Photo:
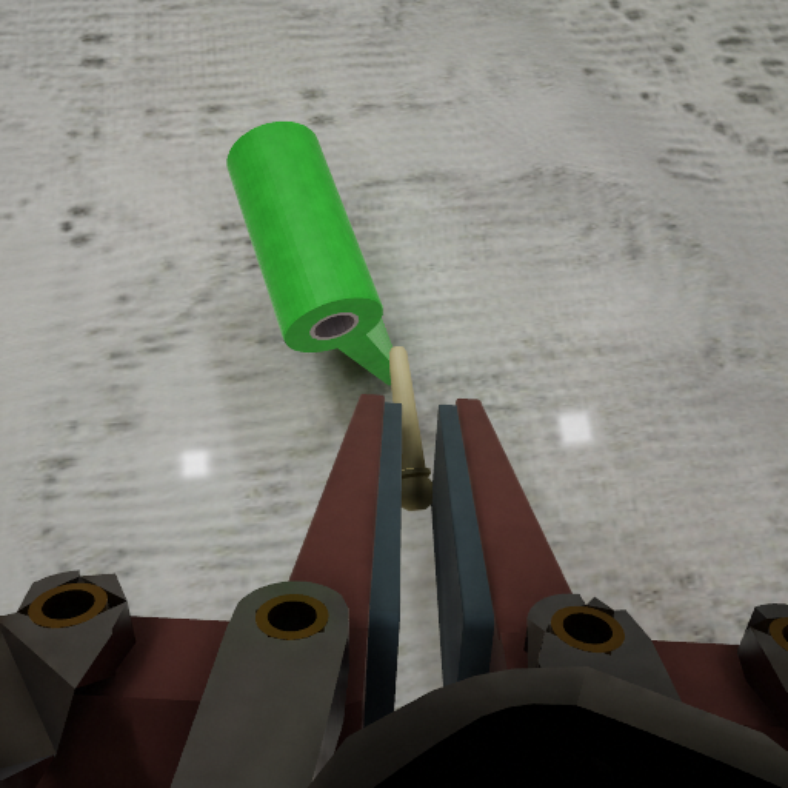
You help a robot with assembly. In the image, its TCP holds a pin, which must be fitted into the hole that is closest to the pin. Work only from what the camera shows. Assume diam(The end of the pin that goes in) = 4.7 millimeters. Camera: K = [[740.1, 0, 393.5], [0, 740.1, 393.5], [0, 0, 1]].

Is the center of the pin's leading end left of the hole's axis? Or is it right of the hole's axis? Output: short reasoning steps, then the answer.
Leading end at [397, 348], hole at [334, 326]
Gap along the axis ≈ 10.4 mm
Pushed straight in, it lands at [379, 301]
Its miss has a component of 50.6 px right
Scale that way ≈ 5.2 px/mm
Offset = 50.6 / 5.2 = 9.7 mm
So: right
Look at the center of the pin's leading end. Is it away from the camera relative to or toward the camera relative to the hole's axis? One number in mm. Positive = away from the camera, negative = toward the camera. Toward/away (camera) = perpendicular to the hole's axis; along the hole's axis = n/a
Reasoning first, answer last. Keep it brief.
Leading end at [397, 348], hole at [334, 326]
Gap along the axis ≈ 10.4 mm
Pushed straight in, it lands at [379, 301]
Its miss has a component of 8.0 px toward the camera
Scale that way ≈ 2.34 px/mm
Offset = 8.0 / 2.34 = 3.4 mm
So: -3.4
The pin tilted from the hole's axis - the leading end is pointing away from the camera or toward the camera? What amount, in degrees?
toward, 6°
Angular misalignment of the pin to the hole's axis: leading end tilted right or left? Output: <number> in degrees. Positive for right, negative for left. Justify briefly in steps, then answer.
Leading end at [397, 348]
30 mm back along its center line: [417, 510]
If it were straight, that would be at [455, 498]
The difference has a component of 39.7 px left
At about 5.75 px/mm, that's 39.7 / 5.75 = 6.9 mm
Its rear end leans asin(6.9 / 30) = 13° that way, so its leading end points right
So: 13
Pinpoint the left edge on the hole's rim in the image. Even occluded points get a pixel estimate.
[314, 333]
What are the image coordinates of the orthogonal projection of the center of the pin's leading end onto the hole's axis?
[351, 372]
